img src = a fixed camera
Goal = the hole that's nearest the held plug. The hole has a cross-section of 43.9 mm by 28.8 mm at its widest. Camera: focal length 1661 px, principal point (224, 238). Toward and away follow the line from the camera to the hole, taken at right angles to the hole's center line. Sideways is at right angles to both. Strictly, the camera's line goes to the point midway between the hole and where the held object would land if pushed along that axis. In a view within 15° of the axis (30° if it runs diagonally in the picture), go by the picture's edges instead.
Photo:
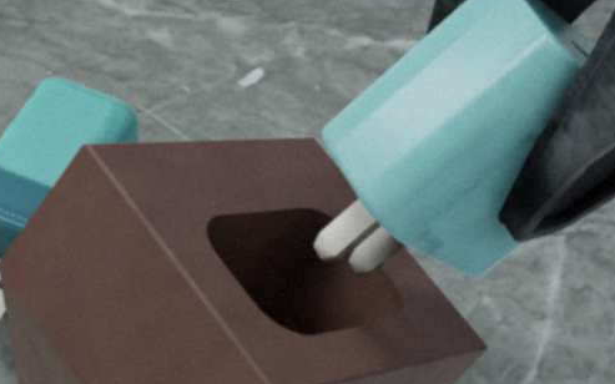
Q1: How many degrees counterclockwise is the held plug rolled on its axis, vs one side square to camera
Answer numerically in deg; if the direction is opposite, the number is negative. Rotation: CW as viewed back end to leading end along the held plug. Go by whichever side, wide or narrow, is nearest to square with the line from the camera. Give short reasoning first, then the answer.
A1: Across its leading end, its midline runs from (329, 251) to (342, 273)
Square to the camera, that would run from (326, 251) to (345, 273)
So it's rolled about 30° clockwise
Final answer: -30
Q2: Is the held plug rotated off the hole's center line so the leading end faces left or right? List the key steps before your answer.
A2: Leading end at (336, 262)
50 mm back along its center line: (547, 82)
If it were straight, that would be at (508, 61)
The difference has a component of 44.1 px right
At about 5.87 px/mm, that's 44.1 / 5.87 = 7.5 mm
Its back end leans asin(7.5 / 50) = 9° that way, so its leading end points left
Final answer: left
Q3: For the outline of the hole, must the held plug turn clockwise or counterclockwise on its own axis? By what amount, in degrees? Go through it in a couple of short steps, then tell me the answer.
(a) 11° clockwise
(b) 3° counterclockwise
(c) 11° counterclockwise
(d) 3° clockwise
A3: Across its leading end, its midline runs from (329, 251) to (342, 273)
Matched to the hole, that would run from (328, 251) to (344, 273)
So it's rolled about 11° clockwise
Final answer: c
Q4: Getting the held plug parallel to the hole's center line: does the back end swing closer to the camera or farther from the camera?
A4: closer
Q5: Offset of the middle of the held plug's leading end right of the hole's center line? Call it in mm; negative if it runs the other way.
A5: 3.1
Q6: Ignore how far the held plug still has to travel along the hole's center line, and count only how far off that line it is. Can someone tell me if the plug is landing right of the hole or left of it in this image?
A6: It's landing right of it.
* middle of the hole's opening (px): (308, 268)
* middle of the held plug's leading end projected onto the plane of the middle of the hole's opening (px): (323, 277)
